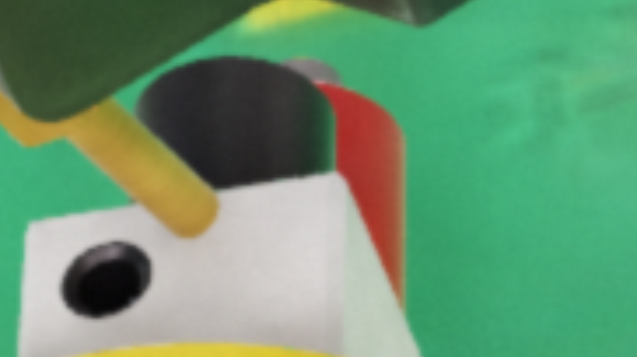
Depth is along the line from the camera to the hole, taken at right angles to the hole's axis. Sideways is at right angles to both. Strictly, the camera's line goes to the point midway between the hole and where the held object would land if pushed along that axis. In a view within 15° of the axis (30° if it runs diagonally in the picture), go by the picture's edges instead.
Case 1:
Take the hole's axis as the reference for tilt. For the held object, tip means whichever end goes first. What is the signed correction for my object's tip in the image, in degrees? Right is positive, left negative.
-15°

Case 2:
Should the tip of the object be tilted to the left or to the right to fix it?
The tip should be tilted to the left.

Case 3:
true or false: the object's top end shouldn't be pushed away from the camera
false

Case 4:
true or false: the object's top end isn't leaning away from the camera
true

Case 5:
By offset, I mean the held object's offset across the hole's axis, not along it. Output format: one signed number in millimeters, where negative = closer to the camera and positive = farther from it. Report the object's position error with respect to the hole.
1.1

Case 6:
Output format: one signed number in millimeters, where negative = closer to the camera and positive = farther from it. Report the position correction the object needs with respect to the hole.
-1.1

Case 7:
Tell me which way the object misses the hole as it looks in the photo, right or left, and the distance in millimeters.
Right, 9.1 millimeters

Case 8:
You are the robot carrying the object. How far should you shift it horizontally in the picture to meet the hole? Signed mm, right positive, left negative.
-9.1 mm
